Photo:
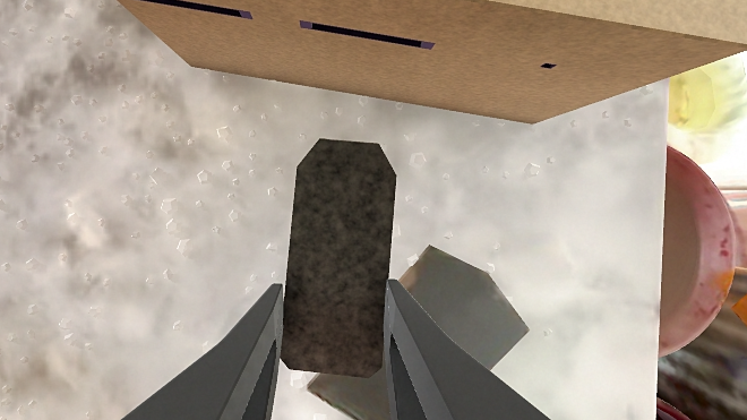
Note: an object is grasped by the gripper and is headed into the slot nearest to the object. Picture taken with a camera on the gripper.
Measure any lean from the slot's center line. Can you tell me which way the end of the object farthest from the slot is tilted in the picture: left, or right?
Right
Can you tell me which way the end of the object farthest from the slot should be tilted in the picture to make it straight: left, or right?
Left
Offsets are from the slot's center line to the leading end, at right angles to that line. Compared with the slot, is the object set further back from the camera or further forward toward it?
Further forward
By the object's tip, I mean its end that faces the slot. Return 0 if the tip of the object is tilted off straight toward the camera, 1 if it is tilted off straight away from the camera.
0
